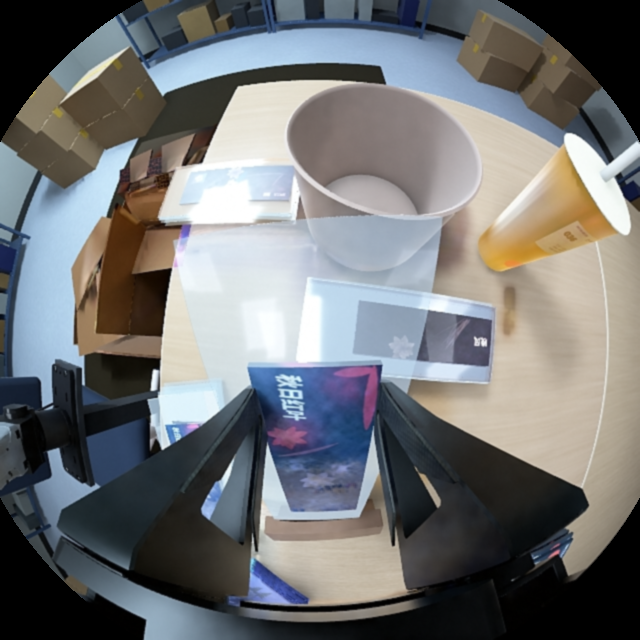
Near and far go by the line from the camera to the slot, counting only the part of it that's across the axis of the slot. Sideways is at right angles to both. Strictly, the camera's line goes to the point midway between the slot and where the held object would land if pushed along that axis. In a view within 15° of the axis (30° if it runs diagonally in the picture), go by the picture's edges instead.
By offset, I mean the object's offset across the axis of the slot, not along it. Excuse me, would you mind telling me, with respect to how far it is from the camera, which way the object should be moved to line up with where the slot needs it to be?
Farther from the camera
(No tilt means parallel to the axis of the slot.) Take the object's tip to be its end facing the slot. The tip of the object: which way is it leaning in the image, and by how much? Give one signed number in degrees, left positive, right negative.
6.2°
